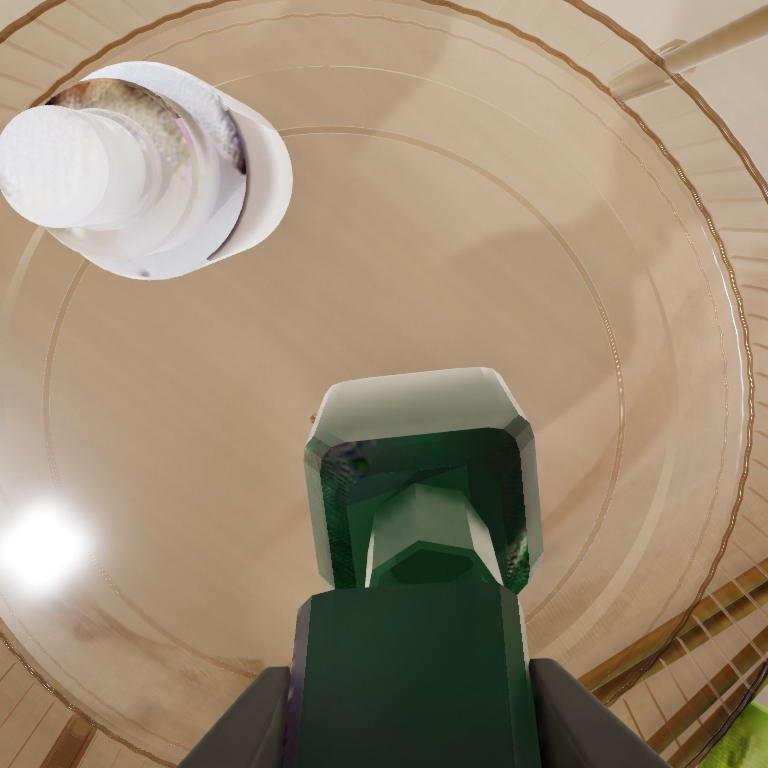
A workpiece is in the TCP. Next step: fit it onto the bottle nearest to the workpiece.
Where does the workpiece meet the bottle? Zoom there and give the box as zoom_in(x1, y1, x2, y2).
zoom_in(220, 348, 640, 768)
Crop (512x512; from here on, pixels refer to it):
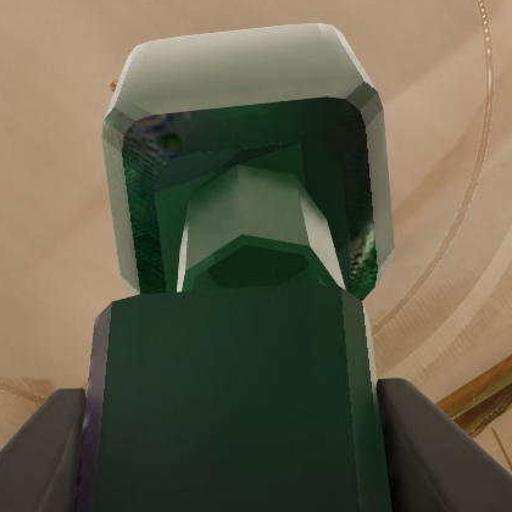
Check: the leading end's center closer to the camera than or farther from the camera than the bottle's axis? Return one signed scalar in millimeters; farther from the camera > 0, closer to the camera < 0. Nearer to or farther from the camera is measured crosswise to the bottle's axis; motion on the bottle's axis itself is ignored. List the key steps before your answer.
Leading end at (236, 392), bottle at (260, 316)
Gap along the axis ≈ 26.4 mm
Pushed straight on, it lands at (232, 291)
Its miss has a component of 26.8 px closer to the camera
Scale that way ≈ 6.9 px/mm
Offset = 26.8 / 6.9 = 3.9 mm
So: -3.9
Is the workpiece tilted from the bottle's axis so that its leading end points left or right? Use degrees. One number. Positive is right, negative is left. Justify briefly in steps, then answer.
Leading end at (236, 392)
10 mm back along its center line: (237, 462)
If it were straight, that would be at (238, 442)
The difference has a component of 2.8 px left
At about 9.73 px/mm, that's 2.8 / 9.73 = 0.3 mm
Its tail end leans asin(0.3 / 10) = 2° that way, so its leading end points right
So: 2
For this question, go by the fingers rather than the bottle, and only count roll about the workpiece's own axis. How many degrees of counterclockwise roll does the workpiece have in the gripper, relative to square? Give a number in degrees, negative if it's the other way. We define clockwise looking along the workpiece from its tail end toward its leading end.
4
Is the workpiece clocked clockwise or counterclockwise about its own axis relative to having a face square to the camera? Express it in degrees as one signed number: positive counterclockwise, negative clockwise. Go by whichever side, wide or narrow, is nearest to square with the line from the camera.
5
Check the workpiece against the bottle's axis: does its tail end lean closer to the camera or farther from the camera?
Farther
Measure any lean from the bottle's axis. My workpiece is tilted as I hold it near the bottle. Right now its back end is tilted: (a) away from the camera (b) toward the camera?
a
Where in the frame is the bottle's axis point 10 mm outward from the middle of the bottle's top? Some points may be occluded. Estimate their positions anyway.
(263, 351)
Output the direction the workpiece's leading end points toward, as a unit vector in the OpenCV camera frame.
[0.02, -0.44, 0.90]
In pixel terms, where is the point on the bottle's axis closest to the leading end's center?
(270, 421)
